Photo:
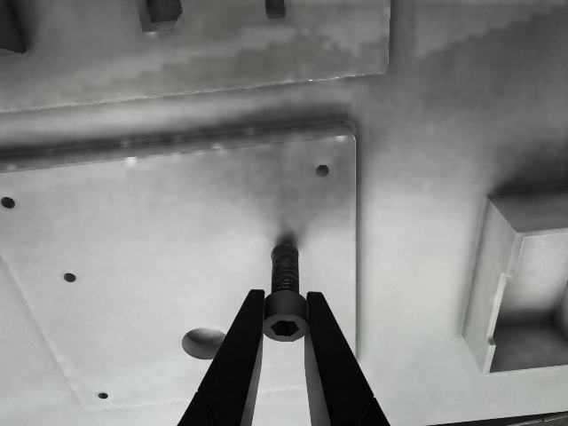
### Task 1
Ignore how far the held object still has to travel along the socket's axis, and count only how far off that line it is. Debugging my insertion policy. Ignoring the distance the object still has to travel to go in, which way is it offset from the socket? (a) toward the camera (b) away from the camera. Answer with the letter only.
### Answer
a

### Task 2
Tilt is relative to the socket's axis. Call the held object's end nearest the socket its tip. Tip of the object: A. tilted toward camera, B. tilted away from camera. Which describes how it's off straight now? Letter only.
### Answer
A

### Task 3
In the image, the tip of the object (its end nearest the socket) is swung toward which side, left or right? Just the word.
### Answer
right
